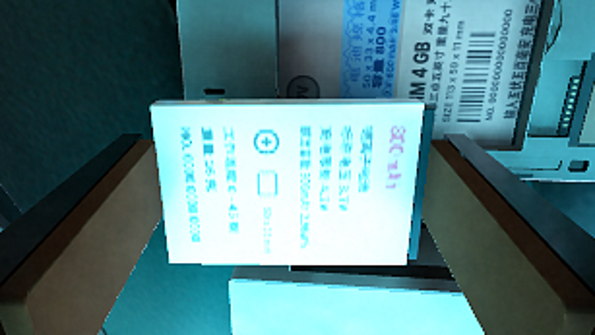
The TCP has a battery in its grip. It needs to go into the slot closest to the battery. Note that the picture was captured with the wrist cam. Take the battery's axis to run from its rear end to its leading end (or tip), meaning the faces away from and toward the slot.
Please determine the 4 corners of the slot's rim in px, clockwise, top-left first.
(290, 257), (532, 271), (542, 285), (288, 270)

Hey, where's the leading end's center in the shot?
(290, 259)

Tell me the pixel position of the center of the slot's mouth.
(409, 270)

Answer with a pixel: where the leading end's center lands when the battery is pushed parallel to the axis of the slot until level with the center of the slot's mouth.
(290, 275)

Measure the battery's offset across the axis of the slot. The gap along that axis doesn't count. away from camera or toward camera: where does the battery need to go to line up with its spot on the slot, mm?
away from camera, 6 mm

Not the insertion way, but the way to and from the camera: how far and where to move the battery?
6 mm farther from the camera

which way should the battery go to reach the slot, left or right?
right

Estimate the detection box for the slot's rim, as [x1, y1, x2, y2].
[288, 257, 542, 285]

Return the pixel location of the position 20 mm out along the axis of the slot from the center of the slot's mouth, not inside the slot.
(419, 184)

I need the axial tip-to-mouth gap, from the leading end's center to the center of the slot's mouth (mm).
4 mm

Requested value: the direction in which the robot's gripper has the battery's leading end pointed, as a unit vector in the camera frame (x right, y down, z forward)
[0.02, 0.92, 0.38]

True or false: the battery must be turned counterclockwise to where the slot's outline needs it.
False

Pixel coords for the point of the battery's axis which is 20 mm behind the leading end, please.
(290, 169)
